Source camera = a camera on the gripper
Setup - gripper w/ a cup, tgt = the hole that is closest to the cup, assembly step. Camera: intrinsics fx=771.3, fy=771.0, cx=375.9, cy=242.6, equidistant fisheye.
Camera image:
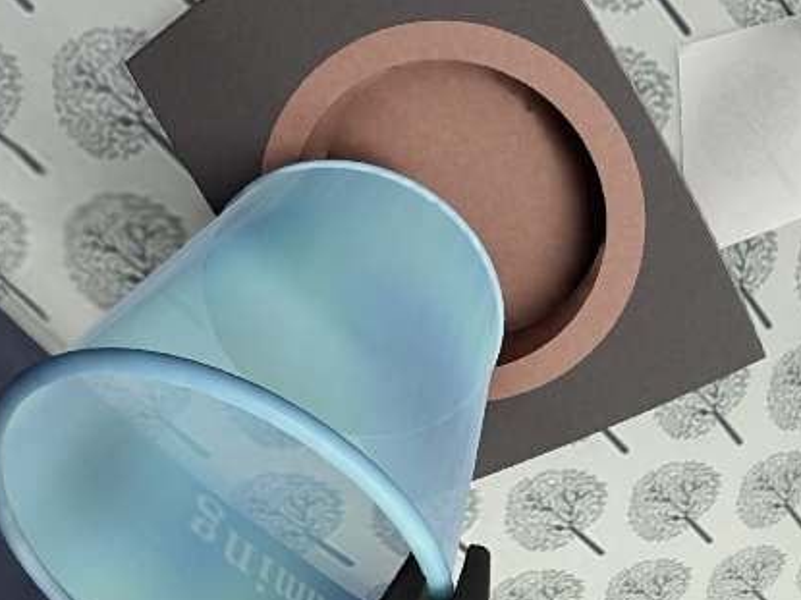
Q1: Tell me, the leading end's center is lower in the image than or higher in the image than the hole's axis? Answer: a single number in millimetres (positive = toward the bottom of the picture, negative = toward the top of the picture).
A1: 22.6
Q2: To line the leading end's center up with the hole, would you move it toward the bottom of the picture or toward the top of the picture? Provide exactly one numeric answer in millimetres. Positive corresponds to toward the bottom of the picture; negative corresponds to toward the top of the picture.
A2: -22.6
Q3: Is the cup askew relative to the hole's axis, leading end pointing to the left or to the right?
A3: Left
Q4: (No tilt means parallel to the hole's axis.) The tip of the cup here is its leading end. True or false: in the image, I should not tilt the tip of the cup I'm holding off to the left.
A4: True
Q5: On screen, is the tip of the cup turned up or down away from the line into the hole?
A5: up
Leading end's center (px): (346, 308)
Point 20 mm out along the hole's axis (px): (424, 246)
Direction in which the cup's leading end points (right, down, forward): [0.24, -0.40, 0.88]
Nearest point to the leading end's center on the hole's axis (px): (432, 235)
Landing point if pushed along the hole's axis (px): (360, 293)
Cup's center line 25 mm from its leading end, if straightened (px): (312, 346)
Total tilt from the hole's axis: 7.5 degrees
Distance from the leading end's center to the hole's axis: 32.3 mm
